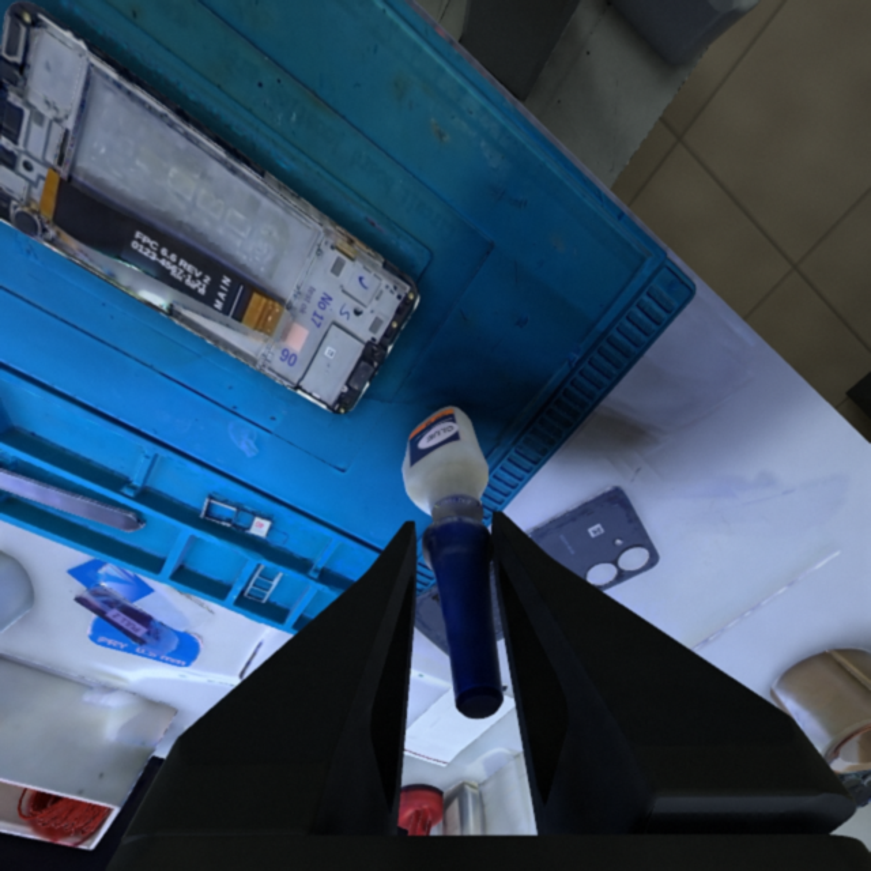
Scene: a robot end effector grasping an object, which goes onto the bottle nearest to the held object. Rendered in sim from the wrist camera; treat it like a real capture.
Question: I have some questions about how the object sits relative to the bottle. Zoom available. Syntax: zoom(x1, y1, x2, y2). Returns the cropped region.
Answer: zoom(230, 350, 620, 740)
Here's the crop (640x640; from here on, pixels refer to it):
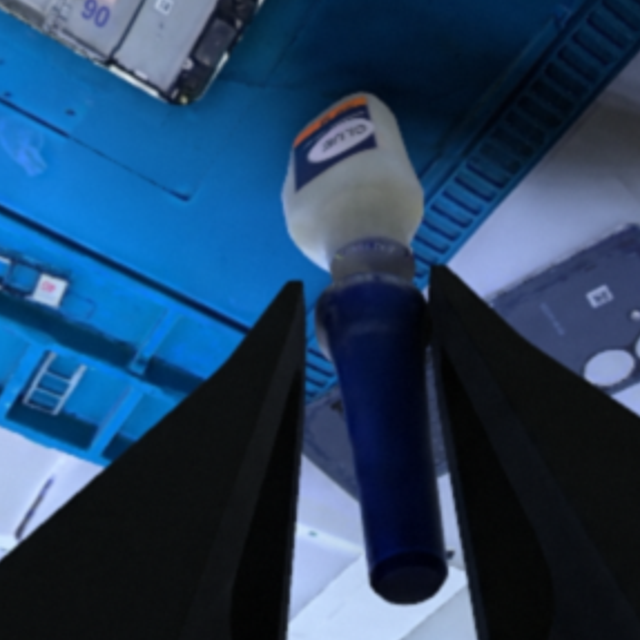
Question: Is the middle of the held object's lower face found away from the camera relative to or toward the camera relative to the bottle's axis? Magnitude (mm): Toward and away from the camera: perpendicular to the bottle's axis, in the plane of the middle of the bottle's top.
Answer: away, 4.6 mm
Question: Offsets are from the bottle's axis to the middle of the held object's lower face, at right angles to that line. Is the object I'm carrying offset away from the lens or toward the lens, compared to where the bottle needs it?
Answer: It's offset away from the lens.
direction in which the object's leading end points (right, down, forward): [-0.05, -0.40, 0.91]
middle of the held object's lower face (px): (370, 313)
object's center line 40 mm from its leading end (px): (402, 516)
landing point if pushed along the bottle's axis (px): (367, 289)
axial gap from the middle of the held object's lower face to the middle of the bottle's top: 7.2 mm
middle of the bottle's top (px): (372, 271)
